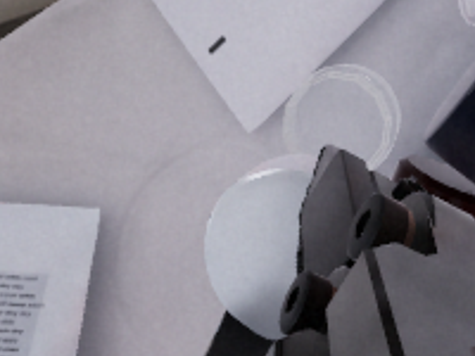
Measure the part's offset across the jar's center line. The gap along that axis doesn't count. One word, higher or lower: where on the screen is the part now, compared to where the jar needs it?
lower
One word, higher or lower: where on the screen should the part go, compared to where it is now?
higher
